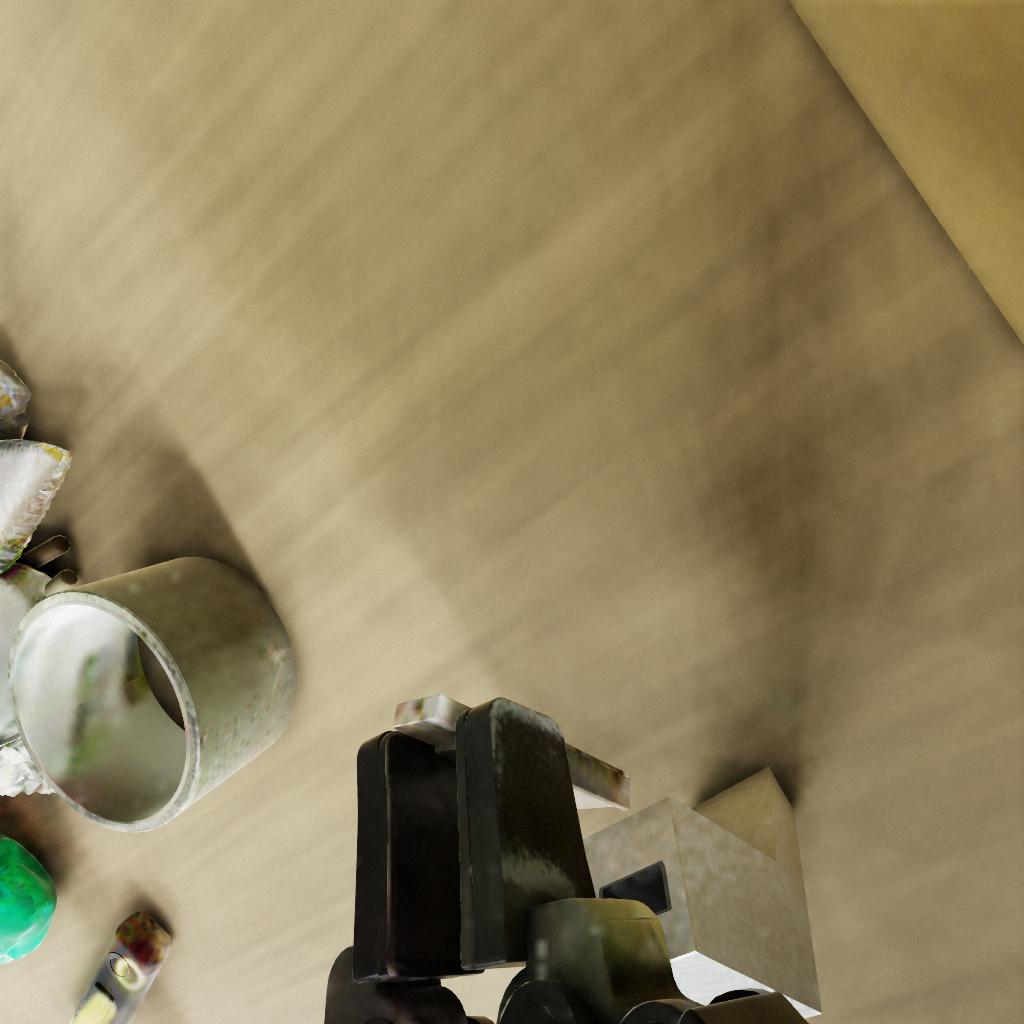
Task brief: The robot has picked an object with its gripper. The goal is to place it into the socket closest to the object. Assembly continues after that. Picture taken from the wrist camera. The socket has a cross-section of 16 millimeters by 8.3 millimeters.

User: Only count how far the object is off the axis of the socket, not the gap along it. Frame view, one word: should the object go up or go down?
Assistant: down
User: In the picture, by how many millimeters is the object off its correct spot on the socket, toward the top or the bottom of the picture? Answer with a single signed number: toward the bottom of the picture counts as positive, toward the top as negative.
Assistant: -14.9 mm
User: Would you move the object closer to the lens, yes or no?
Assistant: Yes
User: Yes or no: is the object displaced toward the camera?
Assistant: No
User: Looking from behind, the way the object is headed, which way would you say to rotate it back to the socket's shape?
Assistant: Counterclockwise.
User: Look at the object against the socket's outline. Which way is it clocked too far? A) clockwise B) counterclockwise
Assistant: A
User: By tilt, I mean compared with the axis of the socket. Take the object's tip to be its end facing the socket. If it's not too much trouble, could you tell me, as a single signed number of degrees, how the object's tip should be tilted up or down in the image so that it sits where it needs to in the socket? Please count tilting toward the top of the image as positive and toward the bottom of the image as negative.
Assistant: -5°
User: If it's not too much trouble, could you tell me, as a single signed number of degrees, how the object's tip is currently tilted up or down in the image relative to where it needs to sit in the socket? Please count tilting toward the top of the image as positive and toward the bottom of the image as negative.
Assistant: +5°
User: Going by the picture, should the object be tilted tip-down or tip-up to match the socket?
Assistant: tip-down
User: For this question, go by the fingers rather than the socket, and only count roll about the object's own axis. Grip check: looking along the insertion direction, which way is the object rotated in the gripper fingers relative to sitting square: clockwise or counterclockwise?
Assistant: Clockwise
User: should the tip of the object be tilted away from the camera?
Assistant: no
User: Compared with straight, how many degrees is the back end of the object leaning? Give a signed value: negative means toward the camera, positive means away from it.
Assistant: -10°
